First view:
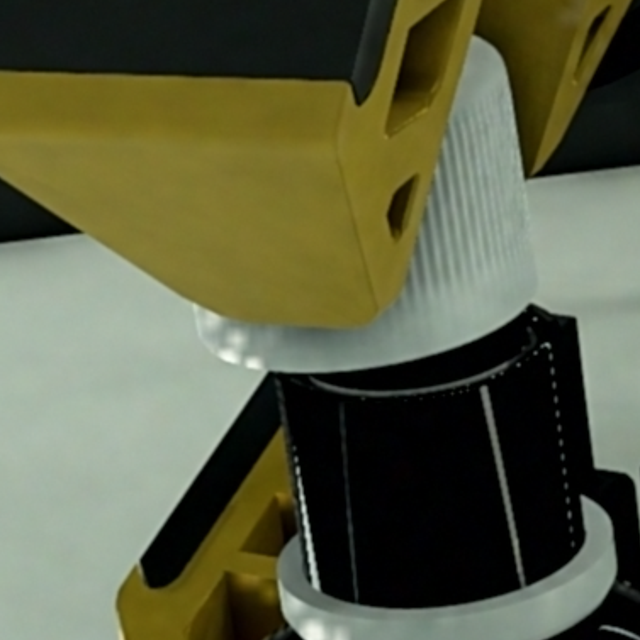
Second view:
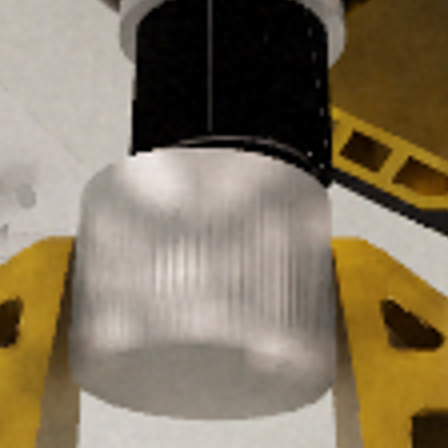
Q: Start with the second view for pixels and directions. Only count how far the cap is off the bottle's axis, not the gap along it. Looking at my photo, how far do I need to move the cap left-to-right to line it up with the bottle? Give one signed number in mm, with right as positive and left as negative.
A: +3 mm
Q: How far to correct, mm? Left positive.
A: -3 mm
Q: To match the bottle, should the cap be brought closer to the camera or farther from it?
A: Farther
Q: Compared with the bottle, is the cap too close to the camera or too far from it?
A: Too close
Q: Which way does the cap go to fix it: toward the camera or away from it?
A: Away from the camera, 2 mm.
